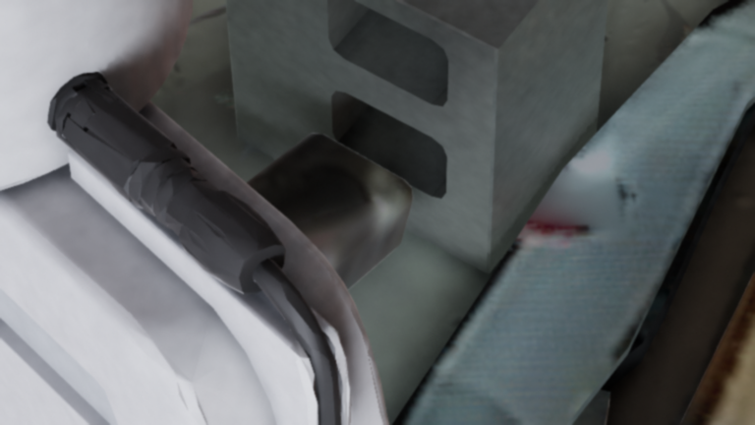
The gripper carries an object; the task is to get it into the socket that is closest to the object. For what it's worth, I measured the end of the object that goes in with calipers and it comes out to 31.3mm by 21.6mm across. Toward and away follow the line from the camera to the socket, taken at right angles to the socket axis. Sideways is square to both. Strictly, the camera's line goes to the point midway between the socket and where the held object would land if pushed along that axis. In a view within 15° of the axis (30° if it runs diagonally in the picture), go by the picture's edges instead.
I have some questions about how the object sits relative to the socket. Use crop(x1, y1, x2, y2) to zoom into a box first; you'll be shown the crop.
crop(250, 80, 530, 360)
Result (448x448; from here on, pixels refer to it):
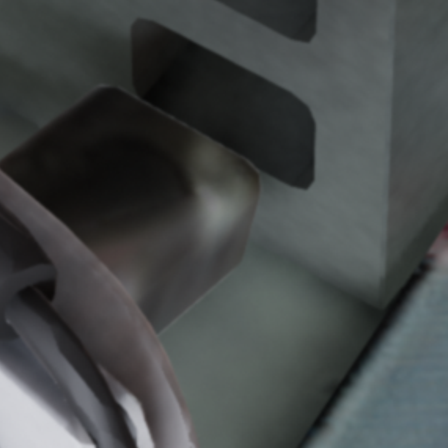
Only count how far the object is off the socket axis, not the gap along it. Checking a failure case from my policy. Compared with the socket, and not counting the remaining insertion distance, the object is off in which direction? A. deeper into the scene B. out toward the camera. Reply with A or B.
A
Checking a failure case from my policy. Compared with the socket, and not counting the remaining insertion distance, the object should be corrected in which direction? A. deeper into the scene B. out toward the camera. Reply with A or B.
B
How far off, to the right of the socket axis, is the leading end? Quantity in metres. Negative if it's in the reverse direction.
+0.001
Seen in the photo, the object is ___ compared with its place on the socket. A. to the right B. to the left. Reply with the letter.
A
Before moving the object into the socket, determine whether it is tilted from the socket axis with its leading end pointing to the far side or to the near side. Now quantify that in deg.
15.9 deg to the far side
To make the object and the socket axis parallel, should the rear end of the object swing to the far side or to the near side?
Far side
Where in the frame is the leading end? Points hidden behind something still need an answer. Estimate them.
(173,170)
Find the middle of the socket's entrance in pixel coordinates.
(222,103)
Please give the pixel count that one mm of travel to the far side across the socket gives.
3.4
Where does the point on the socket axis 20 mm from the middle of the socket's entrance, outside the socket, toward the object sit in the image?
(145,194)
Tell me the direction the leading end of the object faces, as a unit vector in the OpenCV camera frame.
[0.53, -0.48, 0.70]
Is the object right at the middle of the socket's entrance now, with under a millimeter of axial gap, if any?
No
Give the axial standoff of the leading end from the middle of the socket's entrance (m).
0.013
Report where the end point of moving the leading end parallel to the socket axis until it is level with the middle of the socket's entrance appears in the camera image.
(222,112)
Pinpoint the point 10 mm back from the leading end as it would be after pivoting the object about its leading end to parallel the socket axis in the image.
(134,217)
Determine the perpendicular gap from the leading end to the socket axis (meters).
0.002
